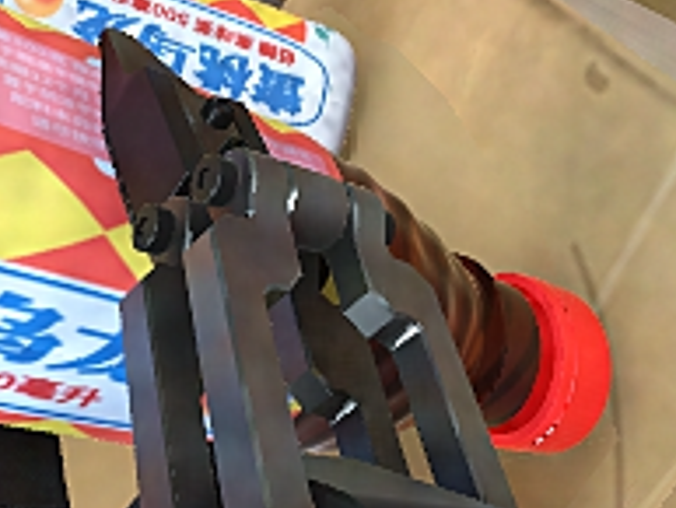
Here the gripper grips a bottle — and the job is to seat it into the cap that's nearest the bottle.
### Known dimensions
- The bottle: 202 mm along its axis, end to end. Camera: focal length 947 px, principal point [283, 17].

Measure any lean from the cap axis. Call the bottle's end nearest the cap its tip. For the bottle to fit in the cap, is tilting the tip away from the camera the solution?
No
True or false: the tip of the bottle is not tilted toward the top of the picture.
True
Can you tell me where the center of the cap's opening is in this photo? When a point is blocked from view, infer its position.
[500, 356]
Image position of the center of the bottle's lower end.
[484, 352]
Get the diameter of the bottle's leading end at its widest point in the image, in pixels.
149 px
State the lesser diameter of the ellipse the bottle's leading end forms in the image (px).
106 px
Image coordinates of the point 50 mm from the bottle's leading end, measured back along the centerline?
[320, 304]
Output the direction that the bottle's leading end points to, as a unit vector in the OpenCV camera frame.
[0.80, 0.37, 0.48]
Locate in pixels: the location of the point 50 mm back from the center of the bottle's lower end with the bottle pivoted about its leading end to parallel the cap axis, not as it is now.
[312, 310]
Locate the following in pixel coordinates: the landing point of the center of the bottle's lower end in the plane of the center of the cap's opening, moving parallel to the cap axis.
[501, 356]
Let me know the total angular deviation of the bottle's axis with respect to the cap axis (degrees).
3.1°
